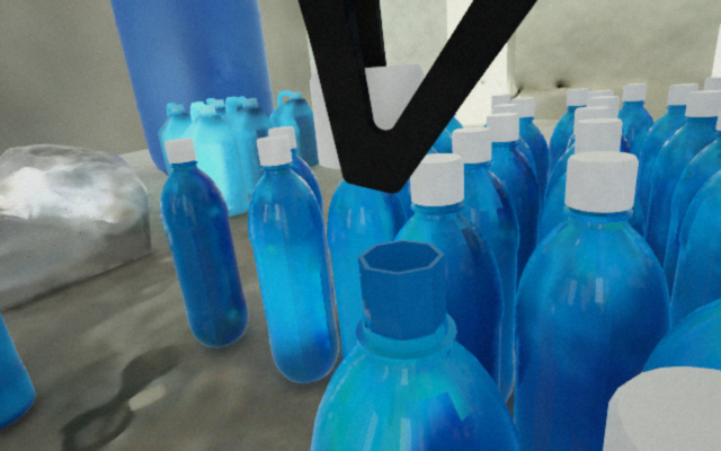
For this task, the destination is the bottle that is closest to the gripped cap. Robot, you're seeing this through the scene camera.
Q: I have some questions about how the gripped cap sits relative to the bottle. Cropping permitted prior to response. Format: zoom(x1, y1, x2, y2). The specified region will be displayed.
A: zoom(220, 20, 550, 350)
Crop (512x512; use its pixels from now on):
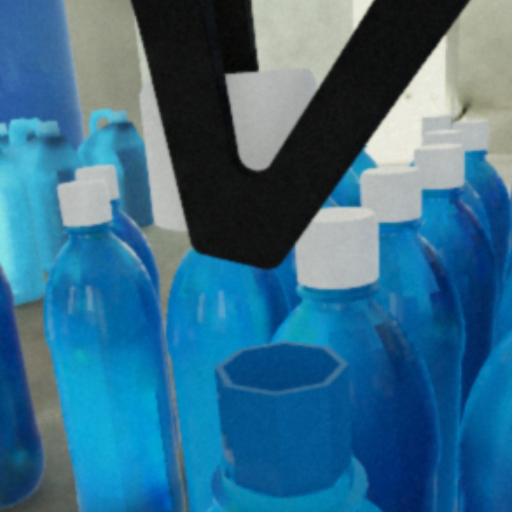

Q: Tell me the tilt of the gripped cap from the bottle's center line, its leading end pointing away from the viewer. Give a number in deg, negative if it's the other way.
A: 0

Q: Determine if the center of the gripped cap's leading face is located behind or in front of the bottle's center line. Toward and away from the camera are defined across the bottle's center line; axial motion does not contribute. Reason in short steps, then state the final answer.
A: Leading end at (236, 213), bottle at (280, 365)
Gap along the axis ≈ 28.6 mm
Pushed straight on, it lands at (248, 356)
Its miss has a component of 11.6 px away from the viewer
Scale that way ≈ 2.02 px/mm
Offset = 11.6 / 2.02 = 5.7 mm
=> Behind
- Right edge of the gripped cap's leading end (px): (320, 207)
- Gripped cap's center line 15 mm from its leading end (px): (230, 129)
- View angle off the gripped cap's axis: 79°
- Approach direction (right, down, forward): [0.09, 0.94, 0.33]
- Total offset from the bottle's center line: 8.3 mm
